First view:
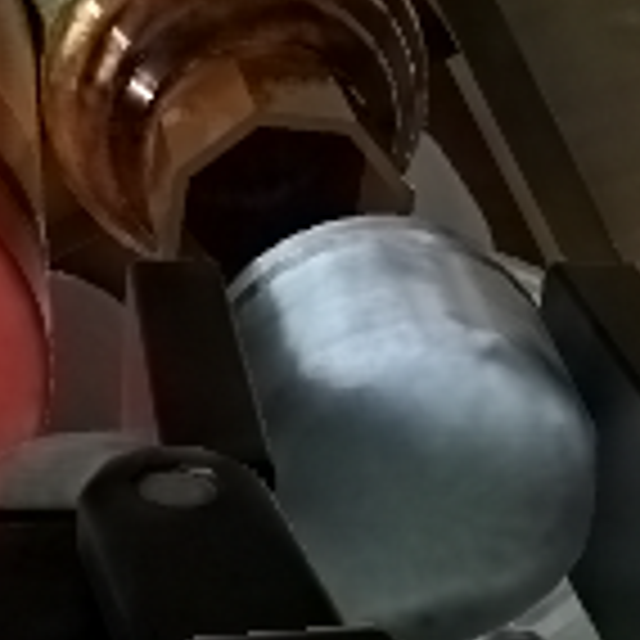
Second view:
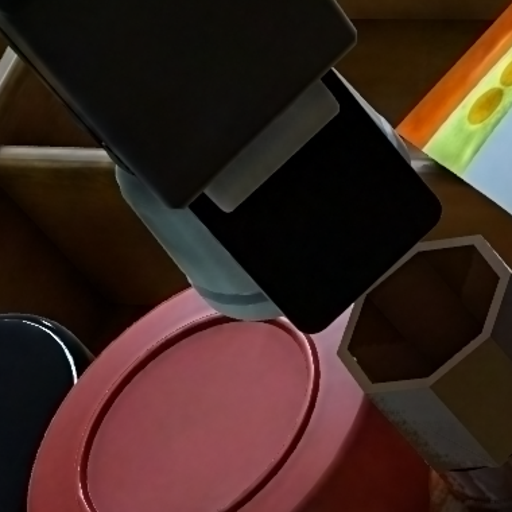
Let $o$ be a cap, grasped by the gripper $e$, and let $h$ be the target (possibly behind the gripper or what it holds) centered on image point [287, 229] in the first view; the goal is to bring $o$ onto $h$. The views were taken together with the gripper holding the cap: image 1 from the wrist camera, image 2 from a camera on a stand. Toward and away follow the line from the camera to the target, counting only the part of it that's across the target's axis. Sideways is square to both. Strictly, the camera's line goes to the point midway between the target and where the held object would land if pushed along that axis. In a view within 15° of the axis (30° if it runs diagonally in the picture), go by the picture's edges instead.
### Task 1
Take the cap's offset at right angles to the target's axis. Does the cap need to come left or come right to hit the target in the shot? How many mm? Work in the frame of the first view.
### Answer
Left, 1.8 mm
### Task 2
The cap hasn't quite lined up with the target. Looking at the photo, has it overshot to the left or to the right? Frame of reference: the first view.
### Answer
It has overshot to the right.
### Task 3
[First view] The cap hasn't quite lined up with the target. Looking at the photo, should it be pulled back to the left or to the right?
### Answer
It should be pulled back to the left.
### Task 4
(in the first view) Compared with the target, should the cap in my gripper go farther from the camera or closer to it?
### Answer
It should go closer to the camera.
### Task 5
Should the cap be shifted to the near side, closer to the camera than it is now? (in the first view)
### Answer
Yes
